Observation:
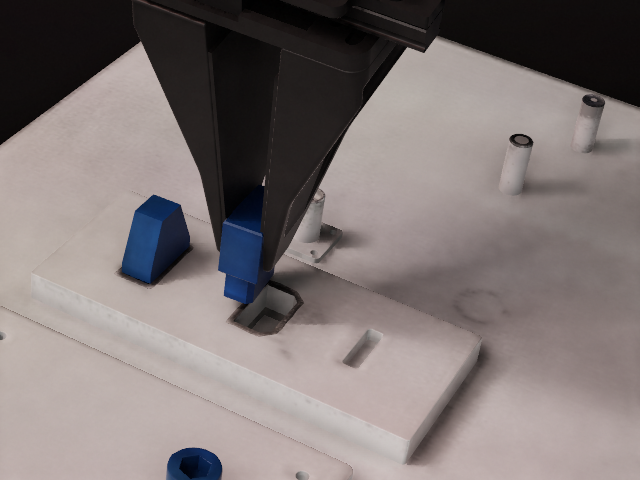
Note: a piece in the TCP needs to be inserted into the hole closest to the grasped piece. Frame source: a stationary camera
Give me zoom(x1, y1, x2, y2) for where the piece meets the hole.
zoom(160, 200, 350, 390)
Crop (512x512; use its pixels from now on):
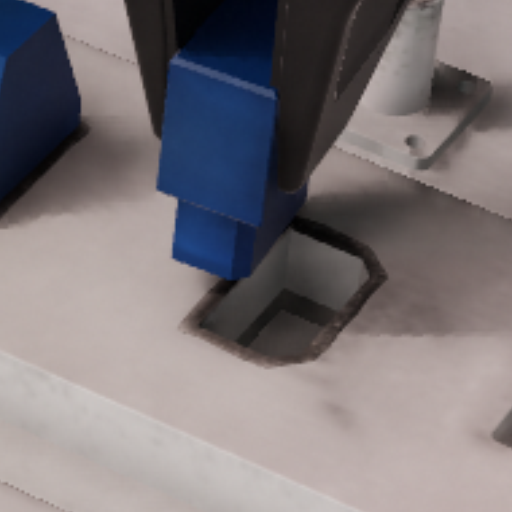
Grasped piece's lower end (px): x=242, y=225
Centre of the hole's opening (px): x=291, y=294
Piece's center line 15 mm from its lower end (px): x=256, y=109
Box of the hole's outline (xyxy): [202, 225, 367, 356]
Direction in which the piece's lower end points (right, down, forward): [-0.12, 0.79, 0.61]
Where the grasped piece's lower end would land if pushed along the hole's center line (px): x=238, y=254
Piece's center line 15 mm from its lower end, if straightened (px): x=257, y=109
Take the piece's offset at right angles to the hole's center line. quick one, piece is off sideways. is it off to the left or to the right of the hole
to the left
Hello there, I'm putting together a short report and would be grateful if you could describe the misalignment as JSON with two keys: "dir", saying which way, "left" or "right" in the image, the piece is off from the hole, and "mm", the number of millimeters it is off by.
{"dir": "left", "mm": 6}
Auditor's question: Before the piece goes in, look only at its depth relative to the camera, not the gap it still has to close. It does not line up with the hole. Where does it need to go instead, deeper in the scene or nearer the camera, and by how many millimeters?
Nearer the camera, 5 mm
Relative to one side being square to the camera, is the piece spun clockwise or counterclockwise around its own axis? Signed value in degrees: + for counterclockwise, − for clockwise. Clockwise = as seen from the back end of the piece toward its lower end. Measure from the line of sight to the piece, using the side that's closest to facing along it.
-20
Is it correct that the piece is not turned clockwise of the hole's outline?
Yes
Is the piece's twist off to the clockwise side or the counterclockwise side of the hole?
counterclockwise
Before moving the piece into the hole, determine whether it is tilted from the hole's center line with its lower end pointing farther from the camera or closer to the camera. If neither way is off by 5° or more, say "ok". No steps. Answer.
ok
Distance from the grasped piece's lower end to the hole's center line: 8 mm
